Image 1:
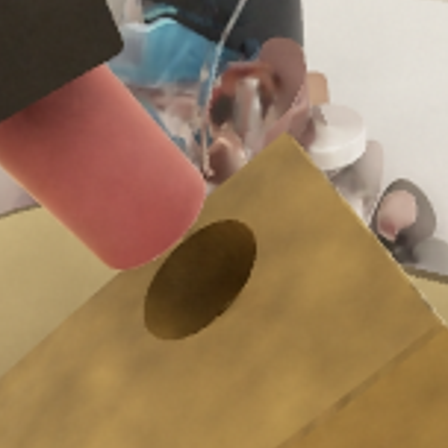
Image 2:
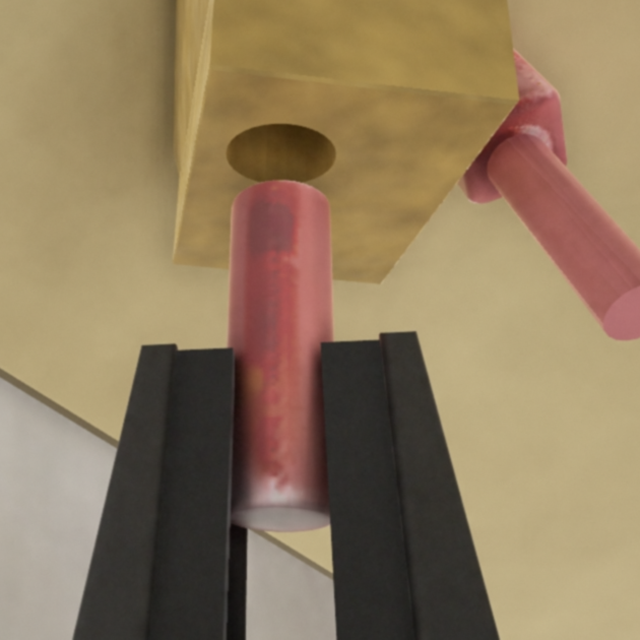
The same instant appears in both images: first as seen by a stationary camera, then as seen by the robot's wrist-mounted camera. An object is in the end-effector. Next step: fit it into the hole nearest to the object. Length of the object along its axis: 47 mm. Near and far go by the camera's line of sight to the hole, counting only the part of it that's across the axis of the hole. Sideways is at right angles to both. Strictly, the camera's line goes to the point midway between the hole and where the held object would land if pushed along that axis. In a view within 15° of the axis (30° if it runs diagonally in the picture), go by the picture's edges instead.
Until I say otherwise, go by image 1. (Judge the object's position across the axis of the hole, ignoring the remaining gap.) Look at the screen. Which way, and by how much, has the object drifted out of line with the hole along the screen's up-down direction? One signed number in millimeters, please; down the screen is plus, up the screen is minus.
-1.7 mm

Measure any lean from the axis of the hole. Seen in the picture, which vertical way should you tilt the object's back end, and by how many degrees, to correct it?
Down, 4°
